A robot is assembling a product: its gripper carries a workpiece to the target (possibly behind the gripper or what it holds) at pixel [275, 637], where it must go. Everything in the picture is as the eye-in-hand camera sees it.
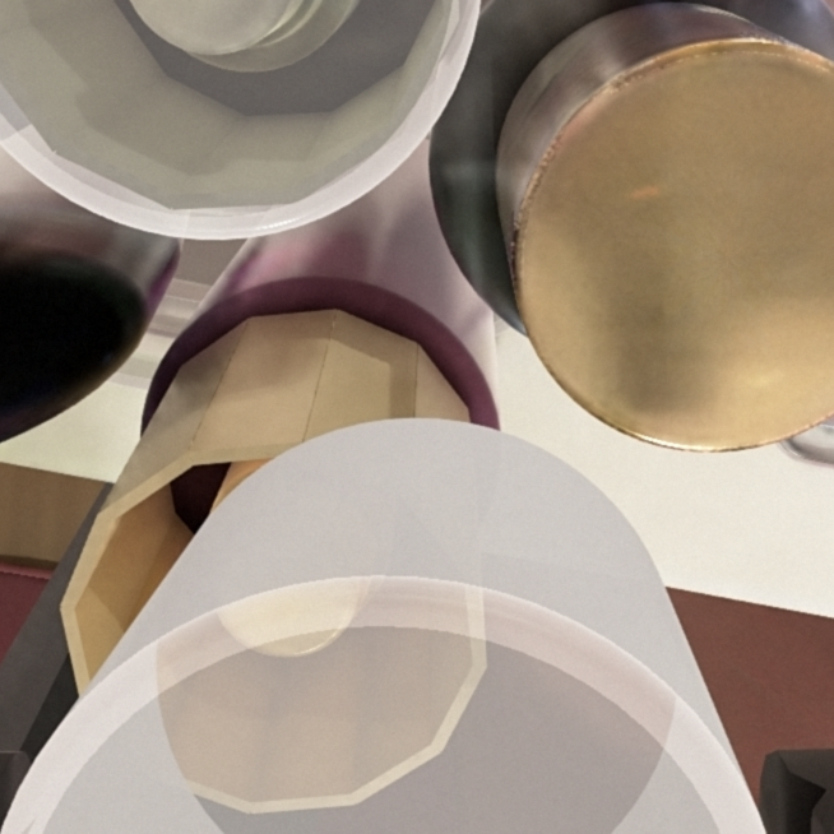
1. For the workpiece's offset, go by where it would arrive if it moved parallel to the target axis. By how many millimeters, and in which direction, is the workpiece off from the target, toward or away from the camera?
4.1 mm toward the camera

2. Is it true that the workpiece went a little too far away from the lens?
No

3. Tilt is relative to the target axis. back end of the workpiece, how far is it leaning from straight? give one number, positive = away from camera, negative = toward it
-10.1°

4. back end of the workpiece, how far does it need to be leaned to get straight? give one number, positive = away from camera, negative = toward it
+10.1°

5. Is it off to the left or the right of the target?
right

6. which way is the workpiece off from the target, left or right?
right

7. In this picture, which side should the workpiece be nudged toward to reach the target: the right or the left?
It should be nudged toward the left.

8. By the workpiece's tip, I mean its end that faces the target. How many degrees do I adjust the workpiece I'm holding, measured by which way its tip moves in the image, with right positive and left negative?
-2.1°
